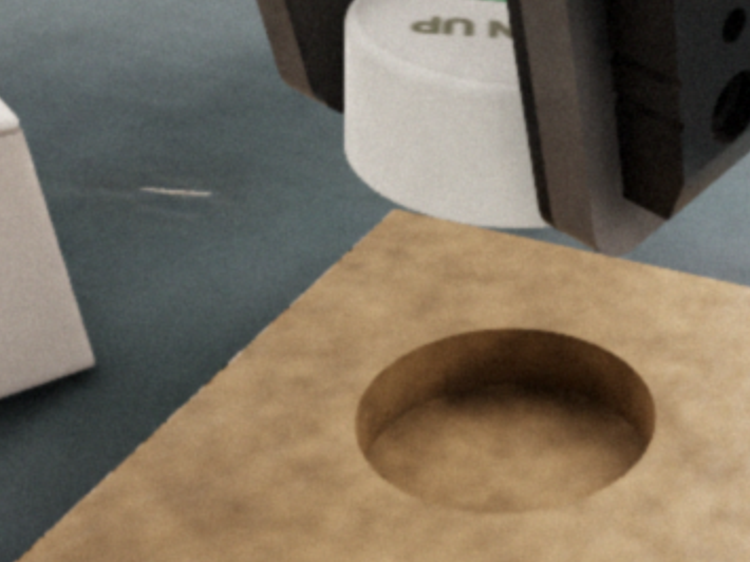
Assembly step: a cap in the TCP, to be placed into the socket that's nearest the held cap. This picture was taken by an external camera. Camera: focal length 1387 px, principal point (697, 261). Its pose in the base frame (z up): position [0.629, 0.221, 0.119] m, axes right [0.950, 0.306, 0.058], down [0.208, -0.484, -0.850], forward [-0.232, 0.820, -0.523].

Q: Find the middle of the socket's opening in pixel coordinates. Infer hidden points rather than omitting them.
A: (507, 412)
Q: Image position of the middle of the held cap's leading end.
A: (504, 146)
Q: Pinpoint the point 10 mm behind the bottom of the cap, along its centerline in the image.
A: (509, 54)
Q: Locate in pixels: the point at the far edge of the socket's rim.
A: (506, 328)
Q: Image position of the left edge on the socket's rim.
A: (355, 417)
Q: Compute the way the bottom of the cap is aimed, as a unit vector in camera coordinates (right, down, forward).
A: [-0.12, 0.83, 0.54]
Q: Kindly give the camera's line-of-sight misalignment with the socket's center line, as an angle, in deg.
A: 52
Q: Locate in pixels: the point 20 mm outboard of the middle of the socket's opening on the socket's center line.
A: (504, 259)
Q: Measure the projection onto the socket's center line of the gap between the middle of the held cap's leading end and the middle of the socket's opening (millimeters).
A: 32.9
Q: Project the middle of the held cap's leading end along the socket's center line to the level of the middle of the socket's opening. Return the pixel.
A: (509, 409)
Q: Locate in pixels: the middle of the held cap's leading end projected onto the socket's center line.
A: (502, 149)
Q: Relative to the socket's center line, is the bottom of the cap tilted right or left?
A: Left
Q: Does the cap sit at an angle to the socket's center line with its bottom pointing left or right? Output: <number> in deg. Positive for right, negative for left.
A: -3
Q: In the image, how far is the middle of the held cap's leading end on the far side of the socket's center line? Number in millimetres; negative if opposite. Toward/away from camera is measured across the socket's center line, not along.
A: +0.6
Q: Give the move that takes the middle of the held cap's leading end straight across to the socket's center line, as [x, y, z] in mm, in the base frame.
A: [0.1, -0.6, 0.0]
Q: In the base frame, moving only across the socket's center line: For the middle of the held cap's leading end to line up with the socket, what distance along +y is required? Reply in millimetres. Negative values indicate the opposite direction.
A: -0.6
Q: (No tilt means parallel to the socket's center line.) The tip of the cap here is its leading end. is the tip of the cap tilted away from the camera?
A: yes
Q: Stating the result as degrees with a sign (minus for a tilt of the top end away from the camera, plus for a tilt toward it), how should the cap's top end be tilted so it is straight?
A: -2°
